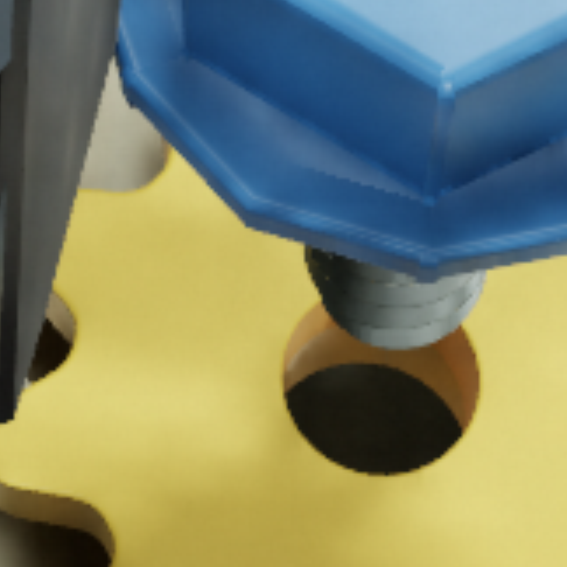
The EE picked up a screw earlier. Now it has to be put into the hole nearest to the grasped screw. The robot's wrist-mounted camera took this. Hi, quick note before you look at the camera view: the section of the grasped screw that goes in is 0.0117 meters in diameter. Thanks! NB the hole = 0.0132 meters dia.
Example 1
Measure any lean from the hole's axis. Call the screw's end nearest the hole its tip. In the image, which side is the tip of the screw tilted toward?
Right
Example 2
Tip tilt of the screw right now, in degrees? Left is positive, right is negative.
-3°
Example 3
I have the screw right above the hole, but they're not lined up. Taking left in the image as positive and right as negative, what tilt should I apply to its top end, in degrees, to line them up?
-3°
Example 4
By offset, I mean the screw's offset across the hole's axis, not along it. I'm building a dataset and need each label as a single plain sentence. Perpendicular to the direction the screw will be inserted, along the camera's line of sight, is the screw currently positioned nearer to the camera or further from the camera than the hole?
It is positioned further from the camera.
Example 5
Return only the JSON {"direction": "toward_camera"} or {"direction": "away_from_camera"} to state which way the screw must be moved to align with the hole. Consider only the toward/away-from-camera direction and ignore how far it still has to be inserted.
{"direction": "toward_camera"}
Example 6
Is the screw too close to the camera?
No.
